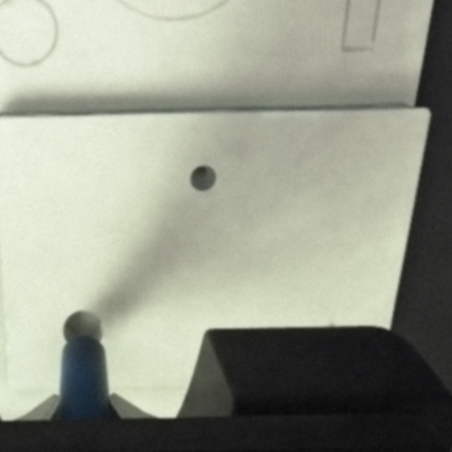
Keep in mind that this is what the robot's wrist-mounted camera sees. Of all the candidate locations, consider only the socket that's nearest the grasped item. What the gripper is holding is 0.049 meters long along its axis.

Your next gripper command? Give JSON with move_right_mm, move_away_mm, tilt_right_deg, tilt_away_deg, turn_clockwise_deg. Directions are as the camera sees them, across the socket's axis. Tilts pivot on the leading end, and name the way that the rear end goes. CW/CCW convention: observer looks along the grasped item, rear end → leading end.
{"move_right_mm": -0.1, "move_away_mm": -1.9, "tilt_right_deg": 0, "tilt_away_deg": -2, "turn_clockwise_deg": 0}
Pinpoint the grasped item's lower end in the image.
(83, 354)
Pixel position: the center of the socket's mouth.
(82, 330)
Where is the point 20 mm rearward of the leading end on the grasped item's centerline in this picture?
(84, 386)
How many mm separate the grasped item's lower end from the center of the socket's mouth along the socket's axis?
15 mm
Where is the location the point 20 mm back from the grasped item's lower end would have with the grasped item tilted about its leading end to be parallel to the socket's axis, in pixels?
(84, 384)
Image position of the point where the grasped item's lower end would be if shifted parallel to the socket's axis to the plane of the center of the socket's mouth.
(83, 335)
